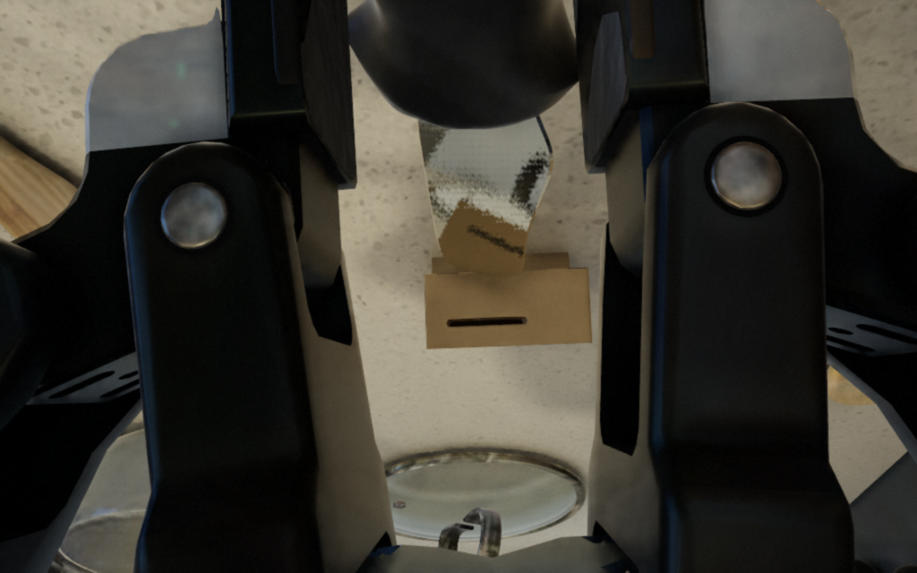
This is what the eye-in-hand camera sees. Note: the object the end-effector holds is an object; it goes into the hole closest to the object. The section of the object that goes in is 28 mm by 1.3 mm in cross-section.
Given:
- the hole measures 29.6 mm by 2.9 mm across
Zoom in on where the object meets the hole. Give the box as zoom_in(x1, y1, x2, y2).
zoom_in(360, 180, 560, 380)
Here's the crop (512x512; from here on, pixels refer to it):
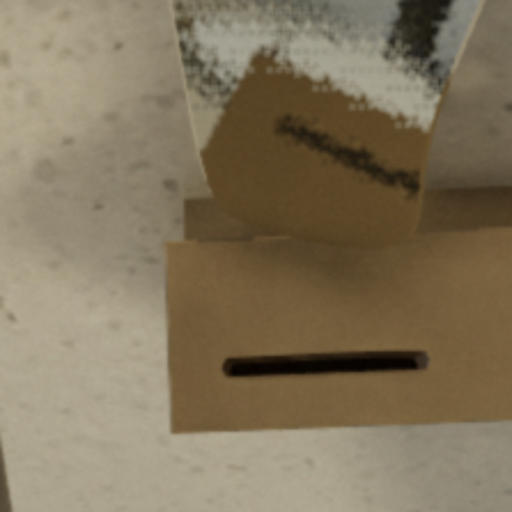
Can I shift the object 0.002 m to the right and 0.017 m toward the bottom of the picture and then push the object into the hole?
No. Swing the object's back end 7 deg toward the bottom of the picture, pivoting on its leading end. Twist it 14 deg anticlockwise, as seen from its back end. Then make that move, and push it straight in.
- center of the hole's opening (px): [325, 363]
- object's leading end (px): [314, 239]
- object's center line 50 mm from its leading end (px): [304, 143]
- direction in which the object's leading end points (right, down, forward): [0.05, 0.20, 0.98]
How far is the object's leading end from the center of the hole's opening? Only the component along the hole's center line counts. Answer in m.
Can't tell exactly from nearly end-on: about 0.000 to 0.018 m. A side view would help.
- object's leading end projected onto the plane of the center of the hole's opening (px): [314, 243]
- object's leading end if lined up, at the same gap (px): [326, 361]
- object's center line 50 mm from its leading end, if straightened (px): [317, 197]
